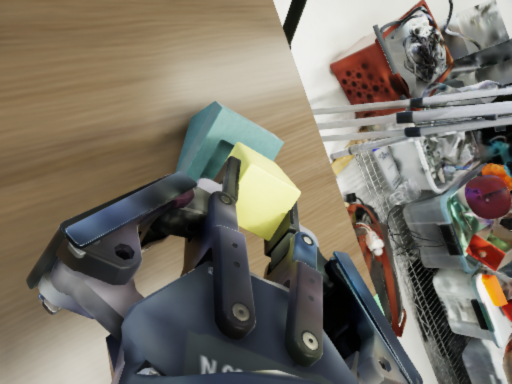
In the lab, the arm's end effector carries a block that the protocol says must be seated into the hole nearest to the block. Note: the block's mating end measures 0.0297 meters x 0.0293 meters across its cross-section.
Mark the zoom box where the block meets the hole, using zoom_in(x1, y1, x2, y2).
zoom_in(150, 90, 310, 250)
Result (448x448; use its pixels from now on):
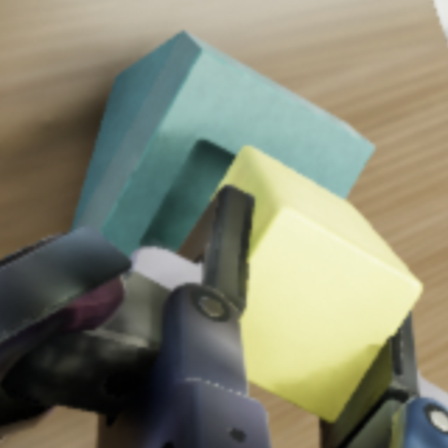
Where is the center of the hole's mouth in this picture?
x=222, y=220
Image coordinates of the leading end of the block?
x=267, y=232
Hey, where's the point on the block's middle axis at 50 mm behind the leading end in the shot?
x=301, y=302
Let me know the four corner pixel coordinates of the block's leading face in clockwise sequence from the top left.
x=244, y=141, x=357, y=207, x=288, y=318, x=175, y=257
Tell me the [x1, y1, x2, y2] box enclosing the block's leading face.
[175, 141, 357, 318]
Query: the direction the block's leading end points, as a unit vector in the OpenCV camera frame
[-0.15, -0.30, 0.94]
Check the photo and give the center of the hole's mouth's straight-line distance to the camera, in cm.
26.5 cm
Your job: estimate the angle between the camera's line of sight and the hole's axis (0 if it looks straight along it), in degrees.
21°
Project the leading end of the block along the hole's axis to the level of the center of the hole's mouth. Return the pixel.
x=243, y=198
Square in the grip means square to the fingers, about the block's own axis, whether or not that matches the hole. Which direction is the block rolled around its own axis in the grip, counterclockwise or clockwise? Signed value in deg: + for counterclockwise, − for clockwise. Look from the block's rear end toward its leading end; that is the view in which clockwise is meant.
-1
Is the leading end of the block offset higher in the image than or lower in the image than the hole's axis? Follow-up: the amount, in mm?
higher, 5.0 mm
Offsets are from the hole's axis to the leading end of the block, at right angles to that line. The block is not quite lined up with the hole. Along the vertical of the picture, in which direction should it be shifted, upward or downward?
Downward
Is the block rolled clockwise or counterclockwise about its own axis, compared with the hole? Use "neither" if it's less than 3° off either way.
neither
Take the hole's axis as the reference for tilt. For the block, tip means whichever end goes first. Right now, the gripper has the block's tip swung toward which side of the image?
Right
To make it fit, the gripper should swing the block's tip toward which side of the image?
Left
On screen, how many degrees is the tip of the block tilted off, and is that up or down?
5°, down
